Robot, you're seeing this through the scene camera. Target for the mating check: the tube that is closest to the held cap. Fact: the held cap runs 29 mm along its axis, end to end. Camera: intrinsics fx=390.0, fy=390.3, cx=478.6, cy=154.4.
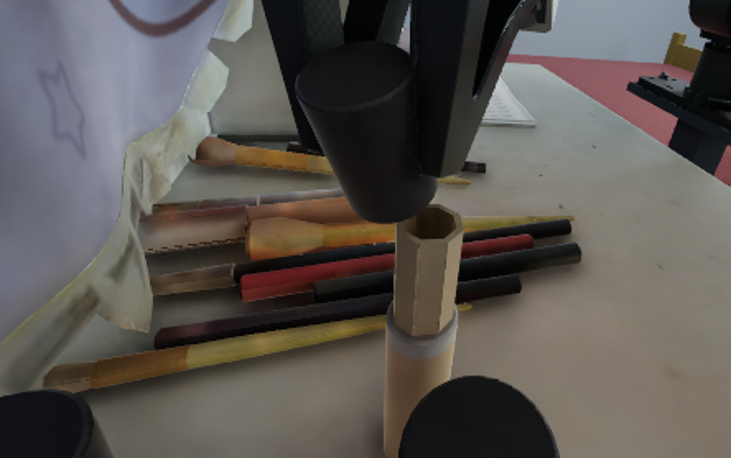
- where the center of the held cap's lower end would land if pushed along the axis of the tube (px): (393, 206)
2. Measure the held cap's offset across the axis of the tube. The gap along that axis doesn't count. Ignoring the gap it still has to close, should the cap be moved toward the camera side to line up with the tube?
Yes
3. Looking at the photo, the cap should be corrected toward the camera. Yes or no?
Yes
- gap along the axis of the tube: 4.8 mm
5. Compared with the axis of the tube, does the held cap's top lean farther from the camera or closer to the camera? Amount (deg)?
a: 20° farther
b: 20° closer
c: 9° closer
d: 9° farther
b
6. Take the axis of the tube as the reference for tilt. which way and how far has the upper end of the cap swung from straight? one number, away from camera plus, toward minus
-20°
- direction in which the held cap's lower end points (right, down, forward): [0.04, 0.68, 0.73]
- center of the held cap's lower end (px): (393, 187)
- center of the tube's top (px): (430, 222)
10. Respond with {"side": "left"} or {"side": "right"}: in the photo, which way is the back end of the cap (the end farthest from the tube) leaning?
{"side": "left"}
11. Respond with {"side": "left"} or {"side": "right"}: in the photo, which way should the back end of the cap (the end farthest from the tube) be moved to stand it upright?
{"side": "right"}
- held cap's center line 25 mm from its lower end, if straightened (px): (397, 69)
